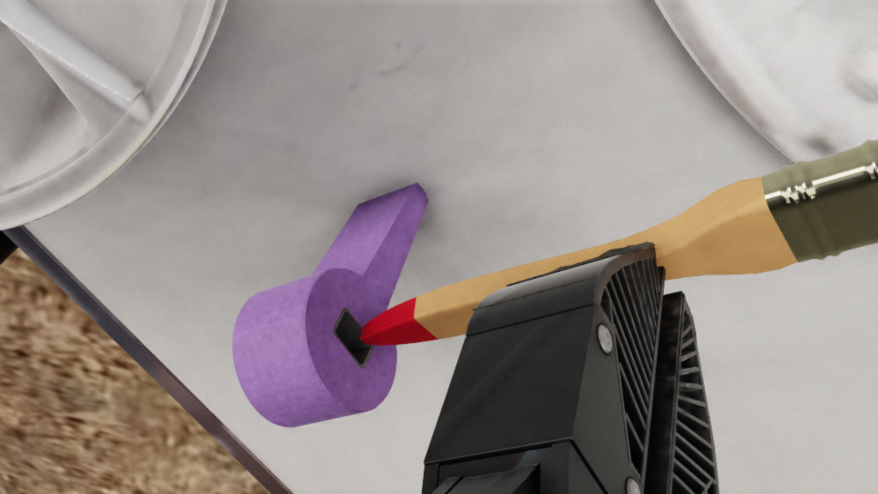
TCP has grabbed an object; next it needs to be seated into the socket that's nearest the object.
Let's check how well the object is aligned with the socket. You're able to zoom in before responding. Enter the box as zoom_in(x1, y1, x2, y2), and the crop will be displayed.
zoom_in(300, 230, 500, 430)
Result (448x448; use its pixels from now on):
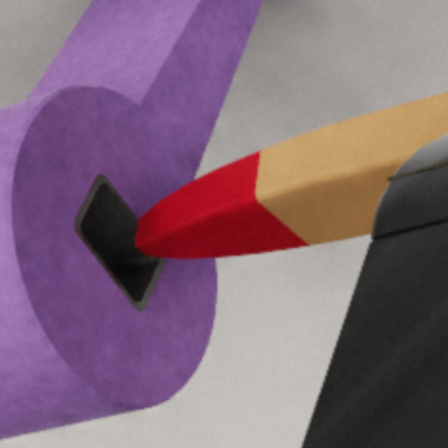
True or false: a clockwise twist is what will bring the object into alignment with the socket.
True
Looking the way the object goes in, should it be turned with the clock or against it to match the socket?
With it
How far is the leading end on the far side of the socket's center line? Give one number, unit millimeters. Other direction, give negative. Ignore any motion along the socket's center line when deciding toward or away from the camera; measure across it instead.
4.2
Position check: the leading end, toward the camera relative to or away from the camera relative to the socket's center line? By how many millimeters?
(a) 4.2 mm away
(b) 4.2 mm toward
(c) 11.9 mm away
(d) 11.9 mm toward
a
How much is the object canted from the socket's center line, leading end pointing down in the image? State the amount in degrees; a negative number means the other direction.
0
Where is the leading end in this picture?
[144, 237]
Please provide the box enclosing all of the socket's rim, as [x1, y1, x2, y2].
[77, 178, 161, 306]
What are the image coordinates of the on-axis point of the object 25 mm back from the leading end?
[326, 187]
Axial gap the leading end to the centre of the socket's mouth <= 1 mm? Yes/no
Yes
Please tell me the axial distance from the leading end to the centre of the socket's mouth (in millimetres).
0.2 mm
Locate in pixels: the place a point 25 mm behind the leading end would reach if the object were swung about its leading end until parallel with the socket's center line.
[326, 187]
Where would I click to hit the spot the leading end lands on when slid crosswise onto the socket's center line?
[122, 242]
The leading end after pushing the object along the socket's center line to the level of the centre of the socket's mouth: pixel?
[142, 237]
